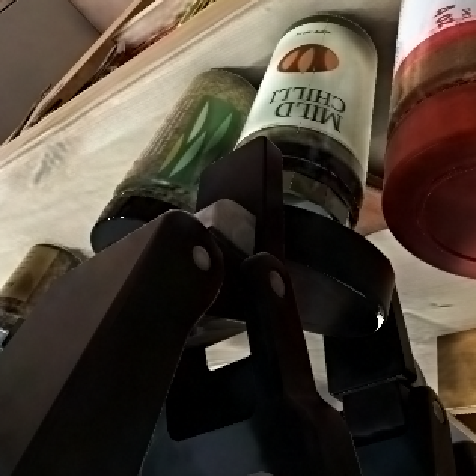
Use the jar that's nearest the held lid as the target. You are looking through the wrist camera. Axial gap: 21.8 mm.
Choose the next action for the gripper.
Swing the held lid's rear end 5° right and 12° closer to the camera, pivoting on its leading end. Shift the held lid 6 mm left and 23 mm farther from the camera. Then guide it straight on.
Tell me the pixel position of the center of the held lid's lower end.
[299, 253]
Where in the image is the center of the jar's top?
[281, 234]
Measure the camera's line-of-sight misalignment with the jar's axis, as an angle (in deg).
53°
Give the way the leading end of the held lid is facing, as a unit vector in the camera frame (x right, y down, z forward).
[0.34, -0.74, 0.57]
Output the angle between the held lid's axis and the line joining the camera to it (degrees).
66°
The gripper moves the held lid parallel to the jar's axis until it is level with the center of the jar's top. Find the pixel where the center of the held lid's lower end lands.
[312, 193]
